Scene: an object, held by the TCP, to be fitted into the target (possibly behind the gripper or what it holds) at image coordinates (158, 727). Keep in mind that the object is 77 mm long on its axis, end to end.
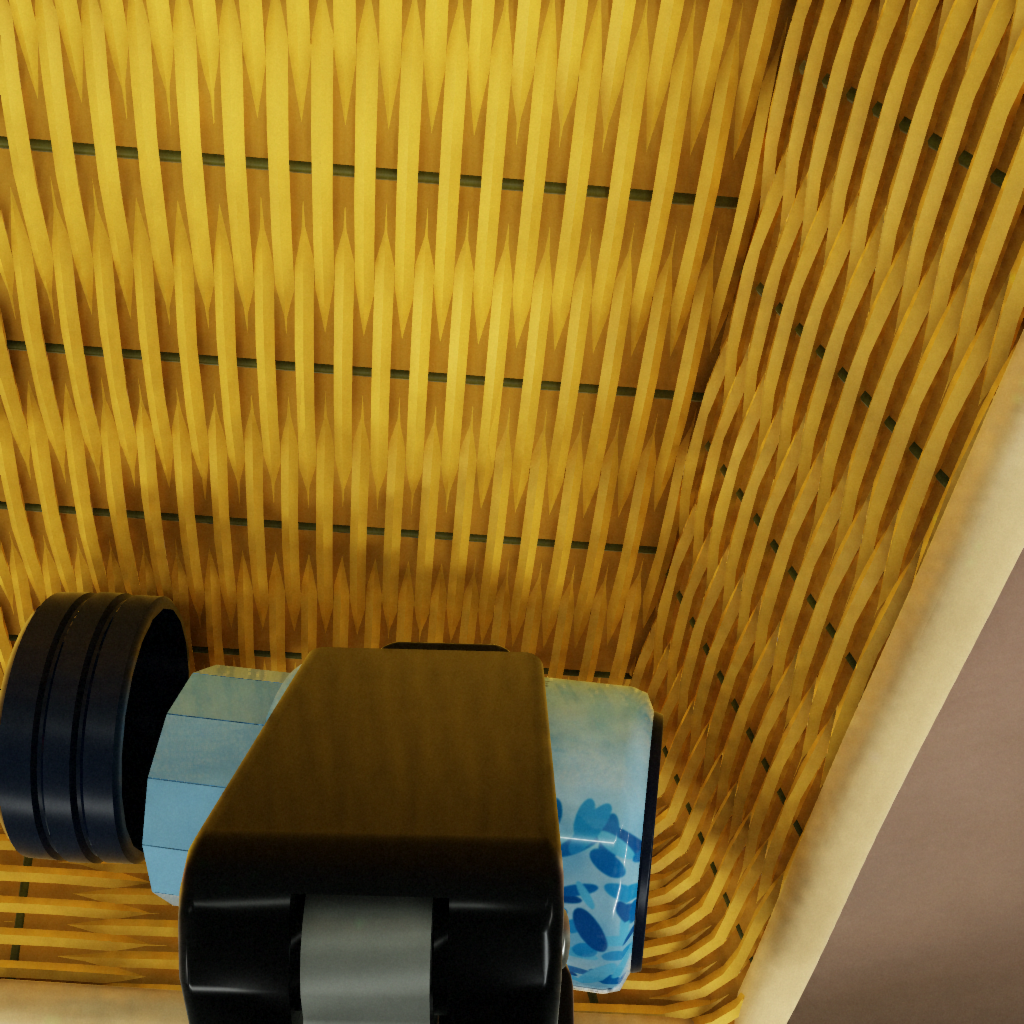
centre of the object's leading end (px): (195, 782)
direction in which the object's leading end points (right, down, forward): [-0.99, -0.09, 0.14]
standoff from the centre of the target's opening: 8 mm
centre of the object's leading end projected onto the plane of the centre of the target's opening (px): (148, 779)
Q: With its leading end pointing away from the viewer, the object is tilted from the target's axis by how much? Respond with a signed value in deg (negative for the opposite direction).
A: 9
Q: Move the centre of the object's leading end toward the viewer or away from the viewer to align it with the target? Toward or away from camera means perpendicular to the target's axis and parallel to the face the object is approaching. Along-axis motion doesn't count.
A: away
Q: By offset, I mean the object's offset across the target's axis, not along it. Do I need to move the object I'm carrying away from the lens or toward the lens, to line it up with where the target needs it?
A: I need to move it away from the lens.
